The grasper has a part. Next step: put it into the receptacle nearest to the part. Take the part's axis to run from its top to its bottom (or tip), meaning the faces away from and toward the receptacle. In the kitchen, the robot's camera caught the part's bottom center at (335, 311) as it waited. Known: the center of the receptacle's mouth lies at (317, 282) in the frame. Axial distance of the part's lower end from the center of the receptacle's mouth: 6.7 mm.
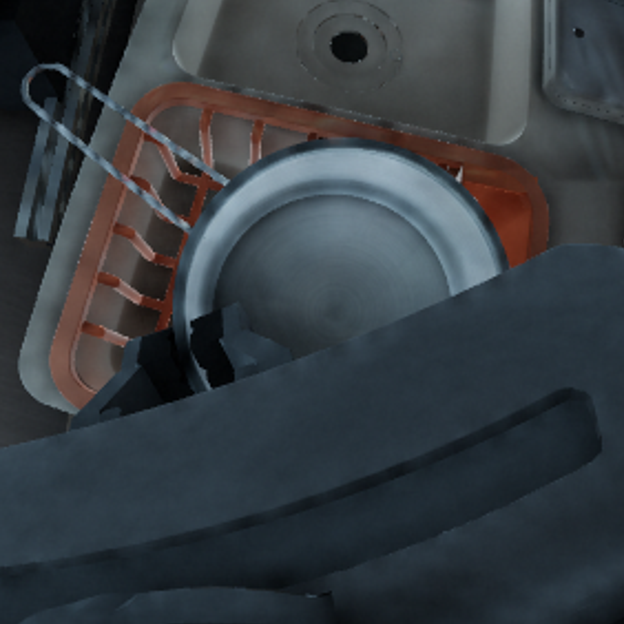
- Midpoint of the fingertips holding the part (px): (193, 338)

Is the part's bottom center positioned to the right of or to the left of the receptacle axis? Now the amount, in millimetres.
5 mm right

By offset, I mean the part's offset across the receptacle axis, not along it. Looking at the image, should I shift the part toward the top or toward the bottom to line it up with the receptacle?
Shift it toward the top of the image.

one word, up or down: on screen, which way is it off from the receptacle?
down

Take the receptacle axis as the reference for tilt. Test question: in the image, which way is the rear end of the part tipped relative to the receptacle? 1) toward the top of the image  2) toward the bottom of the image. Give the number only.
2

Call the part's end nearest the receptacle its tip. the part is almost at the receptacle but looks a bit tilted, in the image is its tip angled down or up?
its tip is angled up.
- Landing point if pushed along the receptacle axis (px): (333, 314)
